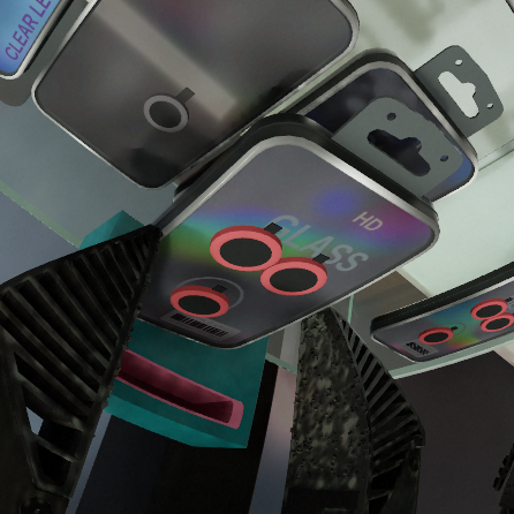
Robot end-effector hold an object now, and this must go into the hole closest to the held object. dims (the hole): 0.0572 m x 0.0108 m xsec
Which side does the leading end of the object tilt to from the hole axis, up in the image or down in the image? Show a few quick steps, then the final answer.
Leading end at (162, 318)
50 mm back along its center line: (255, 262)
If it were straight, that would be at (269, 282)
The difference has a component of 21.5 px up in the image
At about 3.71 px/mm, that's 21.5 / 3.71 = 5.8 mm
Its back end leans asin(5.8 / 50) = 7° that way, so its leading end points down in the image
So: down
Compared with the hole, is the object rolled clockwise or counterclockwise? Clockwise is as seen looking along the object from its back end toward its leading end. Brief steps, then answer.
Across its leading end, its midline runs from (100, 291) to (219, 340)
Matched to the hole, that would run from (101, 286) to (218, 345)
So it's rolled about 5° counterclockwise
So: counterclockwise
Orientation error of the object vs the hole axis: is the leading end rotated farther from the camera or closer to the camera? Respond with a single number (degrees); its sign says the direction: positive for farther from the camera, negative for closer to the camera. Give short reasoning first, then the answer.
Leading end at (162, 318)
50 mm back along its center line: (255, 262)
If it were straight, that would be at (269, 282)
The difference has a component of 7.1 px closer to the camera
At about 2.57 px/mm, that's 7.1 / 2.57 = 2.8 mm
Its back end leans asin(2.8 / 50) = 3° that way, so its leading end points farther from the camera
So: 3
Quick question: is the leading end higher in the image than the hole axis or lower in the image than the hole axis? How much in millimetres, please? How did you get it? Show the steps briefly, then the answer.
Leading end at (162, 318), hole at (176, 390)
Gap along the axis ≈ 17.8 mm
Pushed straight in, it lands at (135, 326)
Its miss has a component of 69.6 px up in the image
Scale that way ≈ 2.58 px/mm
Offset = 69.6 / 2.58 = 27.0 mm
So: higher, 27.0 mm
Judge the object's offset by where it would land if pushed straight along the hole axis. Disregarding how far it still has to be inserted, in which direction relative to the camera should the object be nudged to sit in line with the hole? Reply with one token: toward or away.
away
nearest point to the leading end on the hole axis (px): (206, 387)
